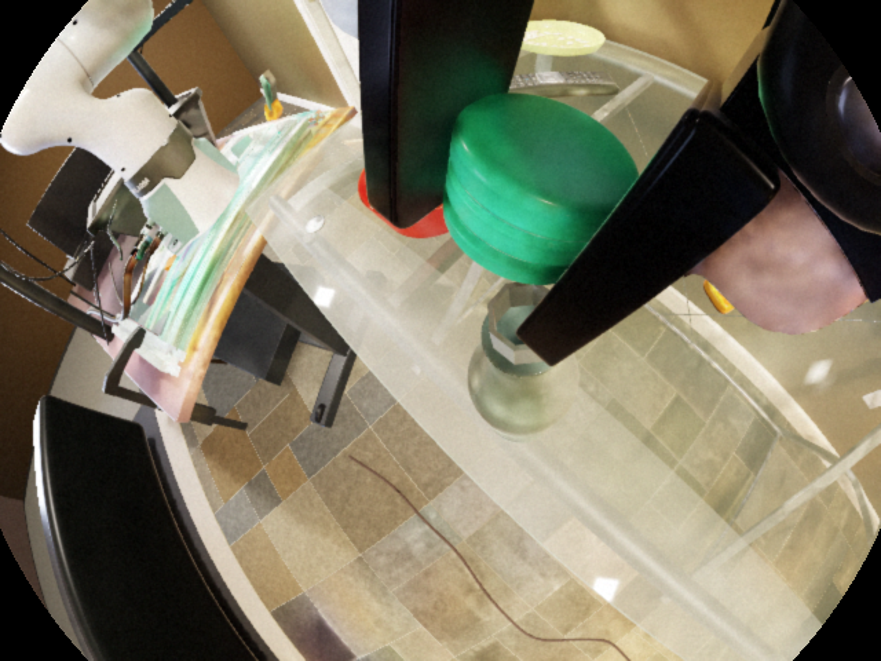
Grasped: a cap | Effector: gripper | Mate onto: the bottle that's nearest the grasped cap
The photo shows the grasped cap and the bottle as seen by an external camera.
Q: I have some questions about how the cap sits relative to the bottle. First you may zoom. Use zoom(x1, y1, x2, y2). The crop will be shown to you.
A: zoom(410, 30, 770, 390)
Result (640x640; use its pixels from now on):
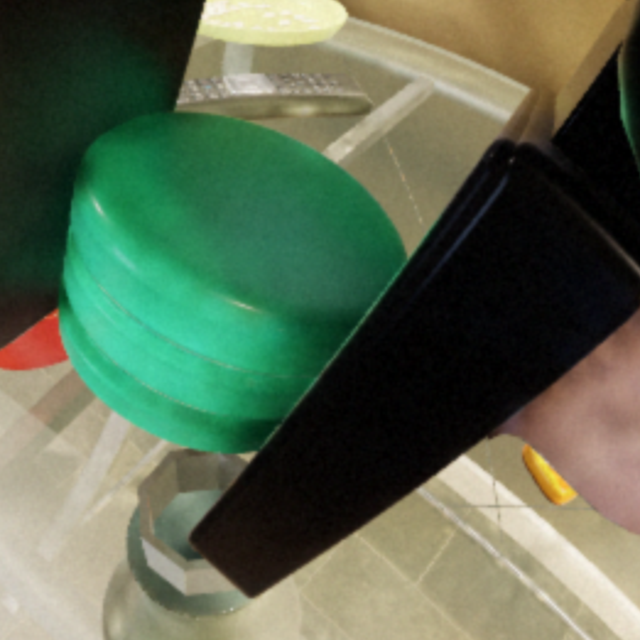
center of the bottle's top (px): x=205, y=504
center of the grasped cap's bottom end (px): x=201, y=330
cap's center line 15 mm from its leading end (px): x=257, y=198
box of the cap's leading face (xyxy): [57, 235, 330, 456]
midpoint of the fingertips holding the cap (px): x=148, y=383
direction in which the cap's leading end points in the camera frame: [-0.08, 0.36, 0.93]
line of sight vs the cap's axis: 45°
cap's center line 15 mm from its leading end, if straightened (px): x=193, y=192
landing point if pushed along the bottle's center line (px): x=203, y=504
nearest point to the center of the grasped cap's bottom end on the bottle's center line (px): x=204, y=331
